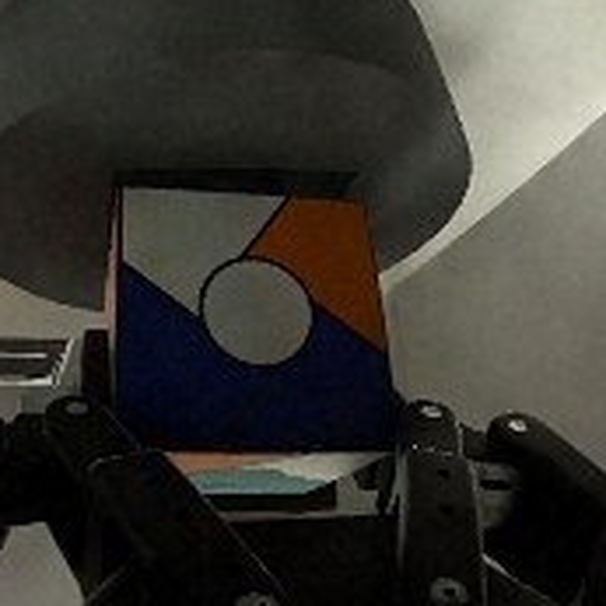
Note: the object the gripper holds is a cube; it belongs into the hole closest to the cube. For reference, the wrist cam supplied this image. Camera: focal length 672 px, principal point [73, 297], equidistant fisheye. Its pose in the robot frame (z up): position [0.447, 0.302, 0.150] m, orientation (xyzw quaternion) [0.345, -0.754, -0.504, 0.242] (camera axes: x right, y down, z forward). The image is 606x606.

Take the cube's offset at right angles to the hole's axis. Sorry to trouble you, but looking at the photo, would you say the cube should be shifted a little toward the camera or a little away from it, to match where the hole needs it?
away
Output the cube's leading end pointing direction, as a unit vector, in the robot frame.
[-0.07, -0.02, -1.00]
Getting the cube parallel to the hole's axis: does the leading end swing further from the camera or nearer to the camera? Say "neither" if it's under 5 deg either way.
neither
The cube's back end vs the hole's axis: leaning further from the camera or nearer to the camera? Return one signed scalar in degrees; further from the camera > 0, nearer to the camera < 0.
-2.9
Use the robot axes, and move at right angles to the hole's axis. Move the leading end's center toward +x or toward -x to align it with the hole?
-x
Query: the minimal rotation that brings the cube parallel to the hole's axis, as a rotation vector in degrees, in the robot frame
[1, -4, 0]
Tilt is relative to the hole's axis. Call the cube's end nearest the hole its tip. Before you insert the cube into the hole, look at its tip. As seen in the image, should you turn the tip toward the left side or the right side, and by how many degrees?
The left side, 2.8 degrees
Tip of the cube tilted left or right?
Right
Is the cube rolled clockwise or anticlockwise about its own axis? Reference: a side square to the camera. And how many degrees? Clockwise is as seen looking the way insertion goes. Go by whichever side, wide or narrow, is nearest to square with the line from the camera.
clockwise, 13.3 deg
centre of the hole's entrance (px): [219, 229]
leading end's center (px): [222, 252]
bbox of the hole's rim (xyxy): [106, 169, 359, 276]
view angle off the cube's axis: 62.1 deg
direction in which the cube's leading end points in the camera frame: [0.04, -0.91, 0.41]
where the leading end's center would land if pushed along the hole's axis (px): [218, 223]
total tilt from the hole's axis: 4.0 deg
